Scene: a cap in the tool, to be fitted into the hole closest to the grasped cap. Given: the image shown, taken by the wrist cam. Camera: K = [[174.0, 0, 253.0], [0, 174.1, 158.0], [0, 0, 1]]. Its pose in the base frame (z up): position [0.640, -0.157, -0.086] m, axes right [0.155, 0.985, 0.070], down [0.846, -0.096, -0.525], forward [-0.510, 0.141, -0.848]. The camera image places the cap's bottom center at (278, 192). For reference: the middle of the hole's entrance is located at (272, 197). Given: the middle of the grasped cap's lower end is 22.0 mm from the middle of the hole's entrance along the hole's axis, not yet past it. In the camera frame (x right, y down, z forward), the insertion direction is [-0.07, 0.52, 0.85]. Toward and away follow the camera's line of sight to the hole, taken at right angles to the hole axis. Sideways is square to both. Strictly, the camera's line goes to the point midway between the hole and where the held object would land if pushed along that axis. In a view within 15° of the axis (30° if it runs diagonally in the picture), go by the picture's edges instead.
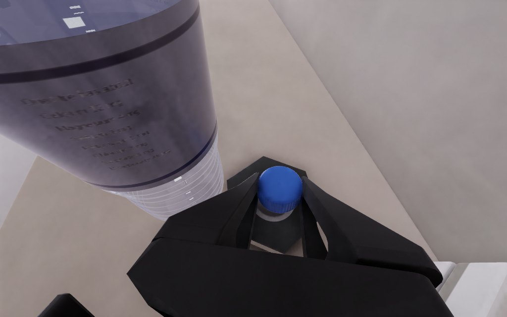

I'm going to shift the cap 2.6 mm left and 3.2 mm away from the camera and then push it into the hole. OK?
No. Swing the cap's tail end 10° right and 3° towards the camera, pivoting on its bottom. Then make that move, and slide it straight in.

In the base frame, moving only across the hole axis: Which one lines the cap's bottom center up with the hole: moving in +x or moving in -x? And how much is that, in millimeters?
4.1 mm -x

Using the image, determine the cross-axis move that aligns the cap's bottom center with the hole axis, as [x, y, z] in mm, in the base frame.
[-4.1, 0.0, 0.0]

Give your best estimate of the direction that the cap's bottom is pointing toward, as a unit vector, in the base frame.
[0.15, 0.10, -0.98]
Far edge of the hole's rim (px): (280, 182)
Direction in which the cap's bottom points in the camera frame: [0.05, 0.63, 0.77]
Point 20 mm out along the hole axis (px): (277, 188)
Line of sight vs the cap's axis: 29°
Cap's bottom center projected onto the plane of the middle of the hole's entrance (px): (273, 202)
